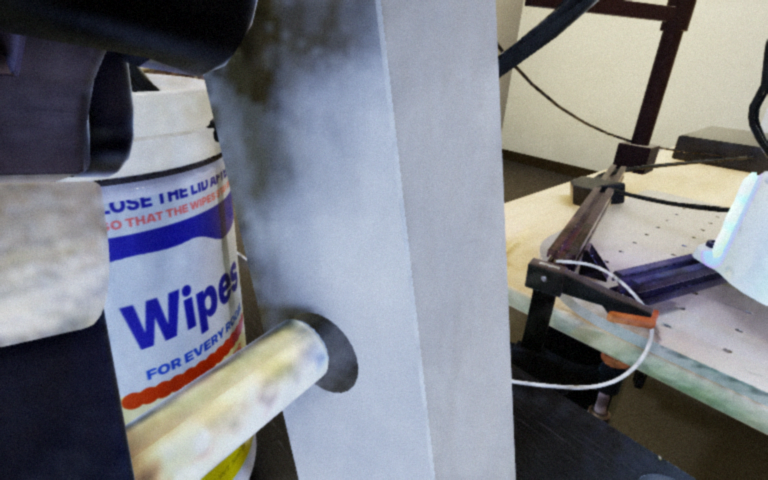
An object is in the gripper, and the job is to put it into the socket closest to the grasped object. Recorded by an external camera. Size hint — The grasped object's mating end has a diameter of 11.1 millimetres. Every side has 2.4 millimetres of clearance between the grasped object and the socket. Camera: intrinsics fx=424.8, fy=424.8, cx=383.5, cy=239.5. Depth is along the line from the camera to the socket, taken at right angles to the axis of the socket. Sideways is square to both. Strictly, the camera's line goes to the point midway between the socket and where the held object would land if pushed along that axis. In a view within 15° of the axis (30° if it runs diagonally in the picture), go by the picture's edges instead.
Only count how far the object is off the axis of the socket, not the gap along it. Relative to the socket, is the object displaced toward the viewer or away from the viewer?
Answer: Toward the viewer
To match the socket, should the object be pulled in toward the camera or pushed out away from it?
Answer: Pushed out
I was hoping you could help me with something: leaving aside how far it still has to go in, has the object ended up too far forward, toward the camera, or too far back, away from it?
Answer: forward
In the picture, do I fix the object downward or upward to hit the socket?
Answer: Fix it downward in the picture.
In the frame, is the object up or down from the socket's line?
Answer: It's up from the line in the frame.
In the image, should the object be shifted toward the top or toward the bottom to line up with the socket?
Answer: Toward the bottom
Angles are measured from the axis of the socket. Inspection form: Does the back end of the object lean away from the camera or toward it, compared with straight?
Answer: The back end leans 7° away from the camera.
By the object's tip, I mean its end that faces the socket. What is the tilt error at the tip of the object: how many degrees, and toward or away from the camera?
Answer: 7° toward the camera
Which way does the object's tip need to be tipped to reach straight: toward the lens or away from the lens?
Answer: Away from the lens, by 7°.
